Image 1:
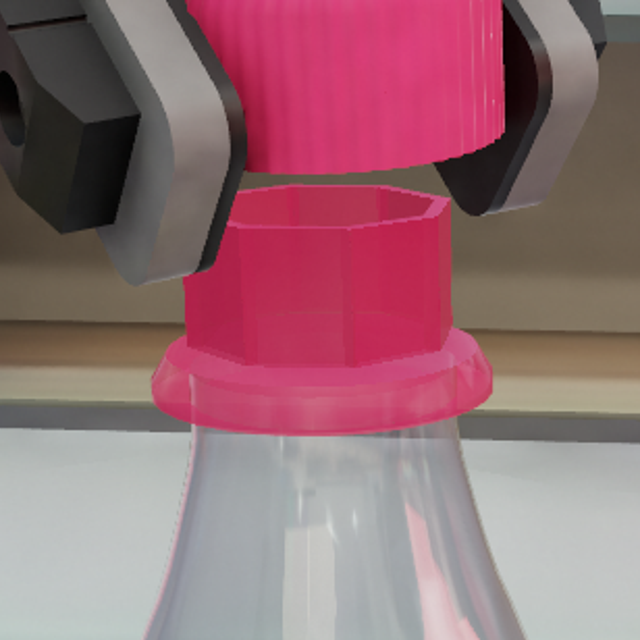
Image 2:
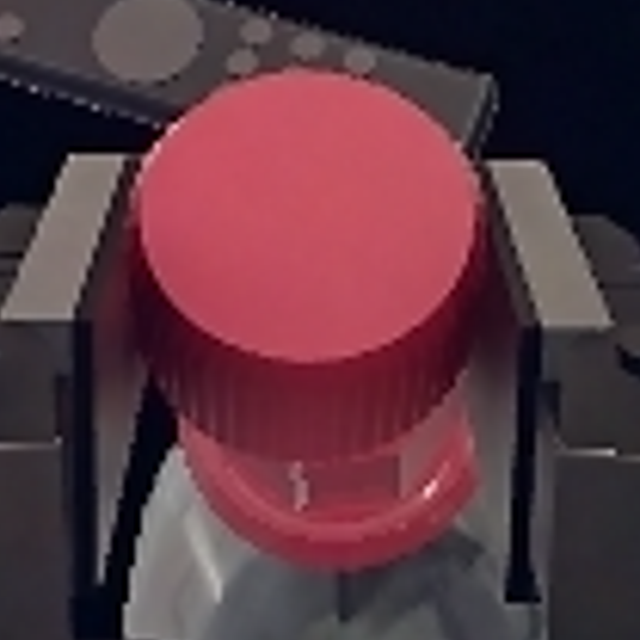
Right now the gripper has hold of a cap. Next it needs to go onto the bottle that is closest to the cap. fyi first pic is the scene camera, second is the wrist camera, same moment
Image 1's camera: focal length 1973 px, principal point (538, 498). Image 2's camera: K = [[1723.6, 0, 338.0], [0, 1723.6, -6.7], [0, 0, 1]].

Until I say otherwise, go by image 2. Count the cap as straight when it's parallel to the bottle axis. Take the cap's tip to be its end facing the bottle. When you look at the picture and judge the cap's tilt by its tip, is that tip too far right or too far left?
The tip is too far left.
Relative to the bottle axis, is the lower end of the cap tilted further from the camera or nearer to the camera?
Nearer
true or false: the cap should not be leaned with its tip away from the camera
false
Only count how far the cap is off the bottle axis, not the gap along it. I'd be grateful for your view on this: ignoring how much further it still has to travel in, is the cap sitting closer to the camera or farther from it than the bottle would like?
farther
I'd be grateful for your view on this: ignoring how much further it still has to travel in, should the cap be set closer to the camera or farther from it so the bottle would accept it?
closer
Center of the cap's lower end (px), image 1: (337, 132)
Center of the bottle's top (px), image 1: (317, 205)
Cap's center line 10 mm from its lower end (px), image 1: (330, 21)
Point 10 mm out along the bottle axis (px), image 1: (314, 94)
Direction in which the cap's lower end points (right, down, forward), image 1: [0.02, 0.92, 0.40]
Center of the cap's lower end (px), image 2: (305, 300)
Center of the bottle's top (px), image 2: (329, 337)
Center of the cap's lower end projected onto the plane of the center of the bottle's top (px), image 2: (309, 330)
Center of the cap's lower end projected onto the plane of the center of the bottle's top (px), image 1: (339, 204)
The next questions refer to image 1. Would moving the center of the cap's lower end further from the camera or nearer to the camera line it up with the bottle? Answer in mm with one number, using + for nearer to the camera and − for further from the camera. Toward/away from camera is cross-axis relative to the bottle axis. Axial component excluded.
0
